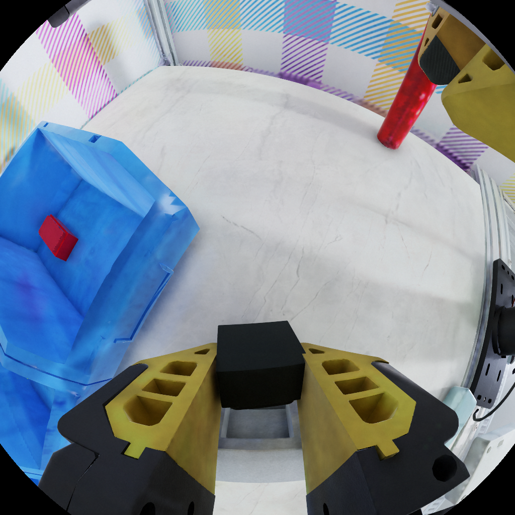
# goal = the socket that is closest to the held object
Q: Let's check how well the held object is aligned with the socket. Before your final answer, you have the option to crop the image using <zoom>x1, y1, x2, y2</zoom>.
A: <zoom>160, 310, 340, 490</zoom>
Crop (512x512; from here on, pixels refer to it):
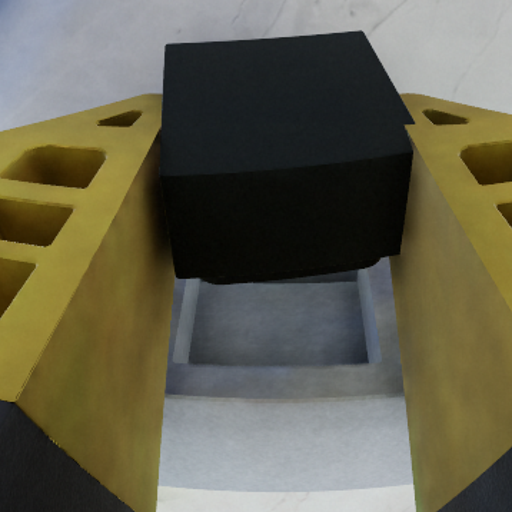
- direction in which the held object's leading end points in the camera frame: [0.01, 0.98, 0.20]
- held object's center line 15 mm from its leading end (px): x=279, y=145
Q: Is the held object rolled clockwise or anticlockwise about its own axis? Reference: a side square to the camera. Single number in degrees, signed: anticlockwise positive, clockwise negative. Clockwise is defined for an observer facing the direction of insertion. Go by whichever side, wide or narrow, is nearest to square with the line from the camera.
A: 8
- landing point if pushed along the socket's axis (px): x=281, y=303
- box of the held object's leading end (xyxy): [191, 156, 387, 288]
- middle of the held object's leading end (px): x=280, y=217
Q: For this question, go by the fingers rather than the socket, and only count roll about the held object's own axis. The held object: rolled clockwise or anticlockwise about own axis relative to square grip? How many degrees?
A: anticlockwise, 8°
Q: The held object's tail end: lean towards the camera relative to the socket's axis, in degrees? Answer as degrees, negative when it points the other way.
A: 4
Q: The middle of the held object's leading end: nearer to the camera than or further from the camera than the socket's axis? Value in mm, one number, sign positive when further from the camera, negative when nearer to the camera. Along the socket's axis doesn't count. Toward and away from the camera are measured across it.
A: -1.9
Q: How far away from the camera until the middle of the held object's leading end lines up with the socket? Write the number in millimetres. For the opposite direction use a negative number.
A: 1.9
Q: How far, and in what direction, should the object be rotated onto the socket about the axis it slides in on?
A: 8 degrees clockwise
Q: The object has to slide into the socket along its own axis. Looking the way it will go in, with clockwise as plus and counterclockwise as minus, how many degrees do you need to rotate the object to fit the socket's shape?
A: +8°
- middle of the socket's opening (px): x=277, y=295
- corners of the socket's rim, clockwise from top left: x=194, y=234, x=361, y=233, x=382, y=362, x=171, y=362
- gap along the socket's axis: 21.5 mm
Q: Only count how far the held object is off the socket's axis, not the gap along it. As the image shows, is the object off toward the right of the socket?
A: Yes
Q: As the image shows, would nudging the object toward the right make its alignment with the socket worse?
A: Yes
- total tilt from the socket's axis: 4°
